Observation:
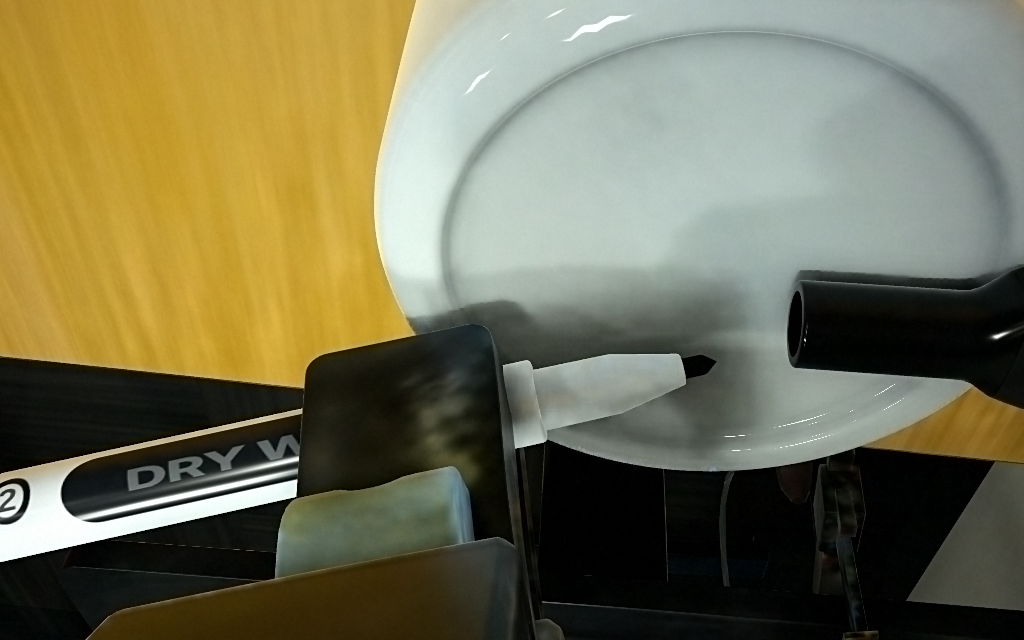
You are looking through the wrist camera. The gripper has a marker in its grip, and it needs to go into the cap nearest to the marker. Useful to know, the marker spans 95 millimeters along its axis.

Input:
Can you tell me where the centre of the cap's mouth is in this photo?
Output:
[795, 323]
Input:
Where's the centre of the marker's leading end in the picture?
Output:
[716, 361]
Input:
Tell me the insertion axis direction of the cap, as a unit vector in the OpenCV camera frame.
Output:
[0.99, 0.07, -0.09]
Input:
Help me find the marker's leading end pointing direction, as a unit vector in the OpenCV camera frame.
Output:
[0.97, -0.22, -0.06]
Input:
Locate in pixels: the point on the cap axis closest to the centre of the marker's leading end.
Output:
[722, 319]
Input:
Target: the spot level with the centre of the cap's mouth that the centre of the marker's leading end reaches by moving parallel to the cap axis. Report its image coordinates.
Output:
[787, 366]
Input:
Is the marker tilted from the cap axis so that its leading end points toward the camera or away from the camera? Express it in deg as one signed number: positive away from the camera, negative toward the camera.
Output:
1
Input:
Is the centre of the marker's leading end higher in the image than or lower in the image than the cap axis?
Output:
Lower
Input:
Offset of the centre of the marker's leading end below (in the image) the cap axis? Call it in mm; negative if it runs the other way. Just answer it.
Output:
4.9
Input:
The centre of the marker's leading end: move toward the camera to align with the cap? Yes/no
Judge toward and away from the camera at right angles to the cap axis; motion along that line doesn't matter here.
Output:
Yes
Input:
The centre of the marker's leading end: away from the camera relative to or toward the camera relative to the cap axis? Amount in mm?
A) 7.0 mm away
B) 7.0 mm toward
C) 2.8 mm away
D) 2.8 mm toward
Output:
C
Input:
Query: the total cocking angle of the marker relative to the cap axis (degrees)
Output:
17°
